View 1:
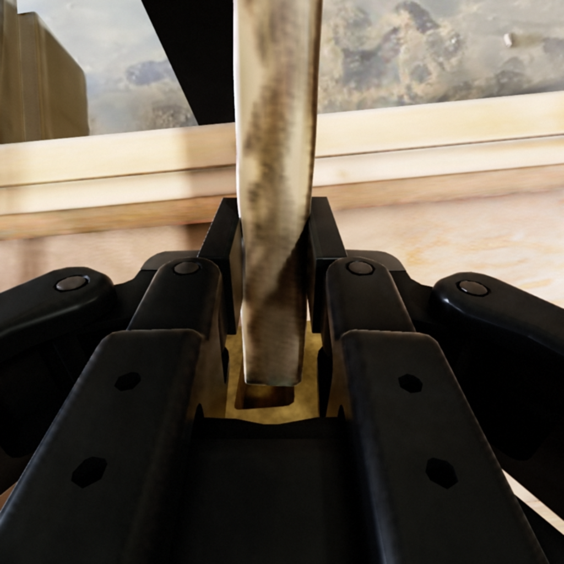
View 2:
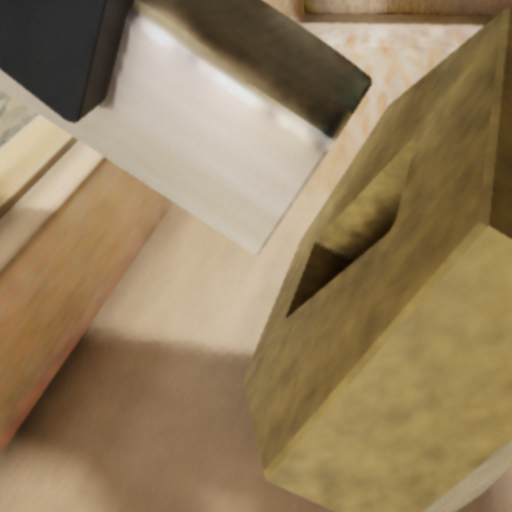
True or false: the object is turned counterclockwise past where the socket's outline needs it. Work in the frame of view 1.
False
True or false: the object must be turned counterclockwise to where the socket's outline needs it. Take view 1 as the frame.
True
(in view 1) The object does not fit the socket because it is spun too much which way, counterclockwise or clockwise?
clockwise
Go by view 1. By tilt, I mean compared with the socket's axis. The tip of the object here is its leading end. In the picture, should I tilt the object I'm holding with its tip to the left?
No
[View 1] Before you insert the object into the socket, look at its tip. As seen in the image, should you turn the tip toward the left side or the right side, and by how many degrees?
The right side, 7 degrees
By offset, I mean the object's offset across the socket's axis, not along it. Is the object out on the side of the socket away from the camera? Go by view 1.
No
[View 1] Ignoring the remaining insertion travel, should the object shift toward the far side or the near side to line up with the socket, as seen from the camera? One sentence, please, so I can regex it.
It should shift toward the far side.
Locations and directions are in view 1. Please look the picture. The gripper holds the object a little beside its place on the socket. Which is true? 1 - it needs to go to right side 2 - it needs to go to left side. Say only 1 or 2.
2
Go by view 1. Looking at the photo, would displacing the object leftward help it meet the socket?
Yes
